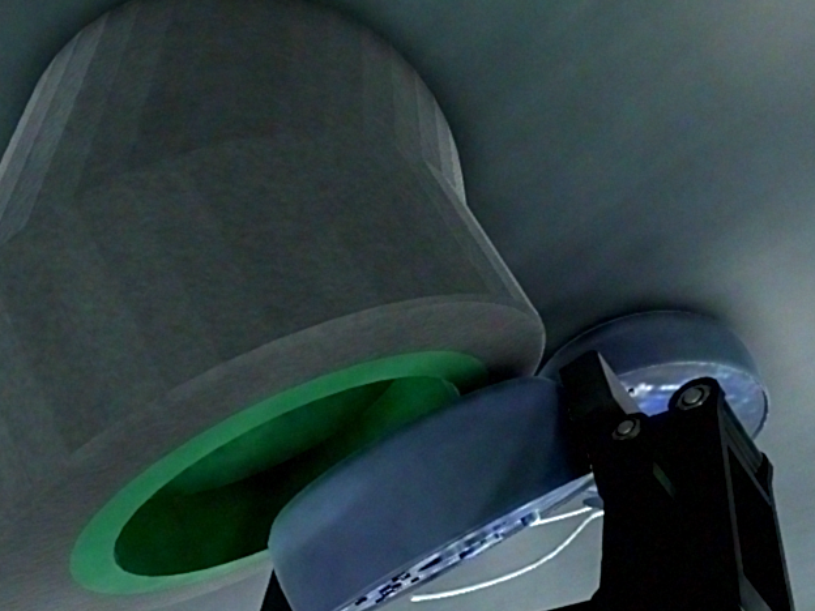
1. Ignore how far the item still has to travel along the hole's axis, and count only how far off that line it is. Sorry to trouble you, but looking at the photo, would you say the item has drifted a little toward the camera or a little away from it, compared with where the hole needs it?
away
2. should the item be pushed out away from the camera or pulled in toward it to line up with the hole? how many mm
pulled in toward the camera, 4.6 mm
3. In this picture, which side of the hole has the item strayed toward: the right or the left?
It has strayed toward the right.
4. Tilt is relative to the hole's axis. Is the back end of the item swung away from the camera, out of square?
Yes
